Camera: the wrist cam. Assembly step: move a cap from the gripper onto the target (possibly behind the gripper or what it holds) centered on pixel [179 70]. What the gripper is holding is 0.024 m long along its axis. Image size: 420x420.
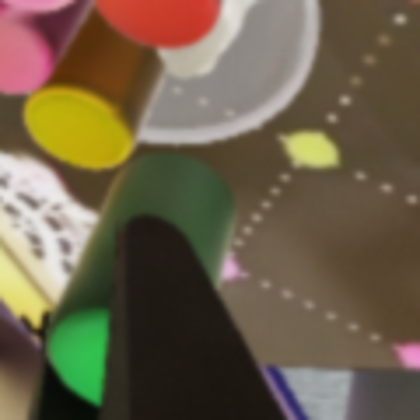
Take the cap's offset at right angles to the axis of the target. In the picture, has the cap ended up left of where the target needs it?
No
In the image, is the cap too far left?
No
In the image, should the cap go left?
Yes
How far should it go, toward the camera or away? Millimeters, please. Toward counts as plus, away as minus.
+7 mm
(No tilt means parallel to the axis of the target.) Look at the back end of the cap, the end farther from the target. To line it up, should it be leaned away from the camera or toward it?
Away
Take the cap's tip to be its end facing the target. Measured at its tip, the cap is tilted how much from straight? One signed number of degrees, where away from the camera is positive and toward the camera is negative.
+12°
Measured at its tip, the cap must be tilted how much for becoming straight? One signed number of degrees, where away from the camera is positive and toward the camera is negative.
-12°
